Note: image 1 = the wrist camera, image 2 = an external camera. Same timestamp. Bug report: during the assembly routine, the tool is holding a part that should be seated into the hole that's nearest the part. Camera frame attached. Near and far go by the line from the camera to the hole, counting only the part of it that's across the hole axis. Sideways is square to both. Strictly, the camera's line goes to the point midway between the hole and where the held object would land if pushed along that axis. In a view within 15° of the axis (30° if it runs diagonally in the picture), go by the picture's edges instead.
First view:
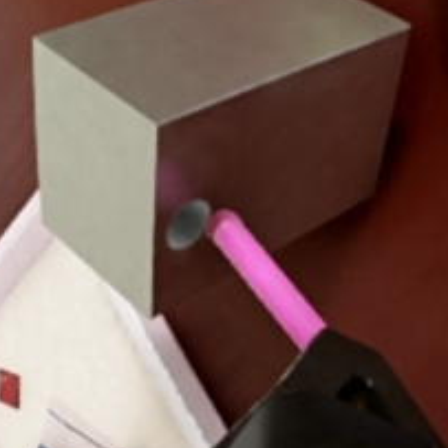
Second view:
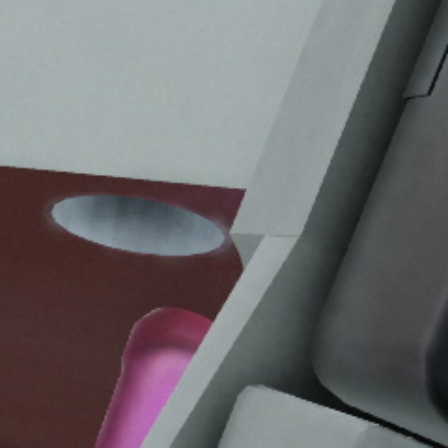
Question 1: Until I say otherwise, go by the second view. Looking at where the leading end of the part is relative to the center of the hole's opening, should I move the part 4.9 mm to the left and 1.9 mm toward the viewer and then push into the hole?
No. Swing the part's tail end 10° to the right and 7° away from the viewer, pivoting on its leading end. Then make that move, and slide it straight in.
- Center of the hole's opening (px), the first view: (188, 225)
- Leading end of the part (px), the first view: (218, 219)
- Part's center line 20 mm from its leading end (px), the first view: (267, 280)
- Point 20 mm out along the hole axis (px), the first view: (247, 270)
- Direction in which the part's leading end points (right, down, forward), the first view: [-0.59, -0.67, 0.46]
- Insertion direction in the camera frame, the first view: [-0.72, -0.51, 0.47]
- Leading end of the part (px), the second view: (188, 327)
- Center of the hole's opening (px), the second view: (137, 225)
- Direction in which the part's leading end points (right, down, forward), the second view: [0.36, -0.82, 0.45]
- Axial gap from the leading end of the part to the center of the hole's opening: 6.6 mm
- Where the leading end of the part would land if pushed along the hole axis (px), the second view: (200, 244)
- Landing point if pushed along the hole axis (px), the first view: (199, 205)
